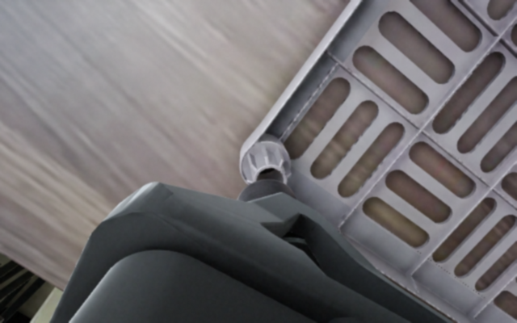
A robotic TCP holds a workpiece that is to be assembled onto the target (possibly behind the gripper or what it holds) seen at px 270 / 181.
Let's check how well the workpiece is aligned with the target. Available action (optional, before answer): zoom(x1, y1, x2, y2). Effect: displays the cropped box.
zoom(230, 140, 340, 250)
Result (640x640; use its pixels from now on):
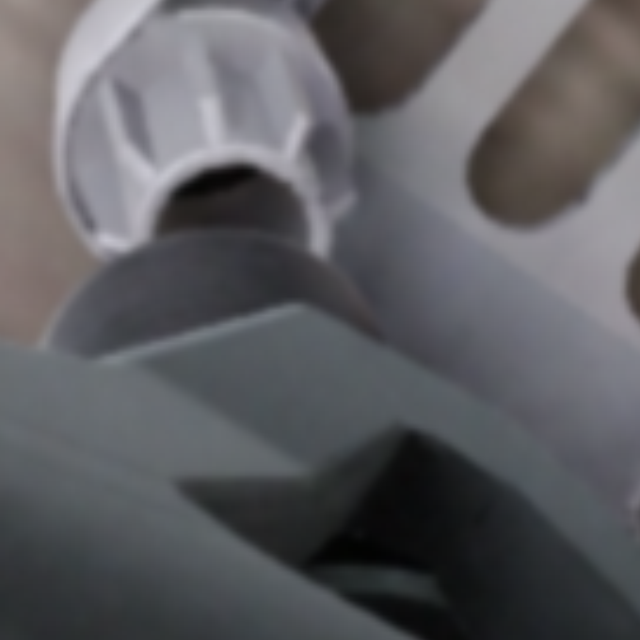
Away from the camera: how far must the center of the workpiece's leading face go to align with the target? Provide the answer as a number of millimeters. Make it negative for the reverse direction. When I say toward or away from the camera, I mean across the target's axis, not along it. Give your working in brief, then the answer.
Leading end at x=206, y=372, target at x=235, y=239
Gap along the axis ≈ 15.0 mm
Pushed straight on, it lands at x=184, y=286
Its miss has a component of 30.6 px farther from the camera
Scale that way ≈ 12.91 px/mm
Offset = 30.6 / 12.91 = 2.4 mm
So: -2.4
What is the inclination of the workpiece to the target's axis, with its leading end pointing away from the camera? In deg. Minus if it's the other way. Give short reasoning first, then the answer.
If it were straight, the workpiece would be seen about 25° from end-on
It's seen about 32° from end-on
Its tail end leans 32 - 25 = 7° farther from the camera, so its leading end points closer to the camera
So: -7
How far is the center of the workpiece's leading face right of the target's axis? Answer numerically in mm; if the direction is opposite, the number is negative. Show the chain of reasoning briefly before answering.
Leading end at x=206, y=372, target at x=235, y=239
Gap along the axis ≈ 15.0 mm
Pushed straight on, it lands at x=184, y=286
Its miss has a component of 62.2 px left
Scale that way ≈ 13.99 px/mm
Offset = 62.2 / 13.99 = 4.4 mm
So: -4.4
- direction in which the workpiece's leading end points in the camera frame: [-0.11, -0.41, 0.91]
